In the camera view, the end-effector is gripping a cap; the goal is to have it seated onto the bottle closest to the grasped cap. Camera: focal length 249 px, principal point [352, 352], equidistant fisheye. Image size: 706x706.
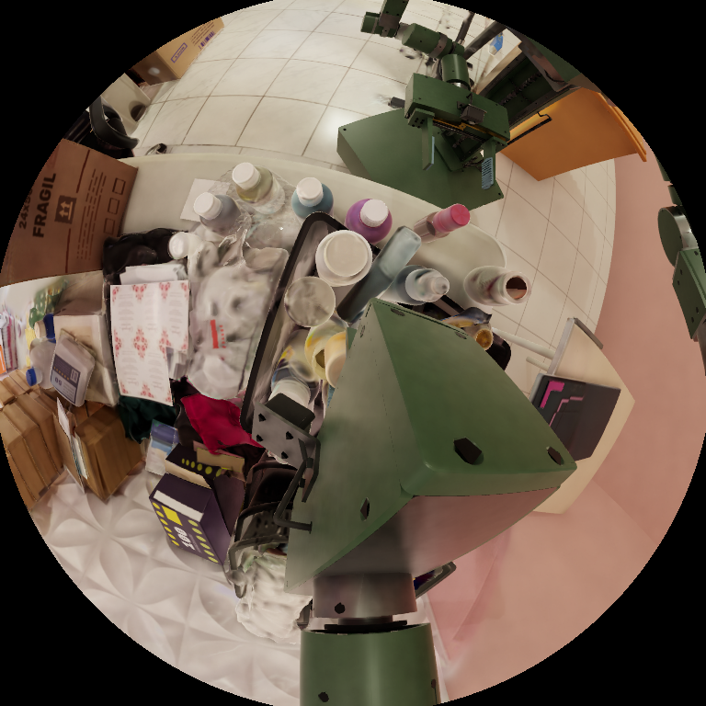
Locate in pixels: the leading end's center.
[347, 351]
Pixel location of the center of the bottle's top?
[329, 364]
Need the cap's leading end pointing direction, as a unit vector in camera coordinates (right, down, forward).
[-0.13, -0.51, 0.85]
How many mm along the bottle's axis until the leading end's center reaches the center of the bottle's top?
Hard to tell from this far: about 0 to 20 mm. A closer look would help.
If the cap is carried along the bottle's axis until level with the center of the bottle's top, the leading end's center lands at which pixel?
[346, 348]
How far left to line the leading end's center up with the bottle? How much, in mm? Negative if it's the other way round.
16.3
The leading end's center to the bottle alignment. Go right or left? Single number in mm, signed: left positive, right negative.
16.3
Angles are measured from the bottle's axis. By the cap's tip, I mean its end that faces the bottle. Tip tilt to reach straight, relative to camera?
14.4° away from the camera.
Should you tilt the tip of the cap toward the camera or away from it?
away
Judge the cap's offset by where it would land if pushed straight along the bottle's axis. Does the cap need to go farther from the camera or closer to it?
Farther from the camera, by 13.3 mm.
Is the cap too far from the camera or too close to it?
Too close to the camera, by 13.3 mm.
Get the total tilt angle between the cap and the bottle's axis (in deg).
14.4°
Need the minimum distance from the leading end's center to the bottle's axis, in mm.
21.0 mm
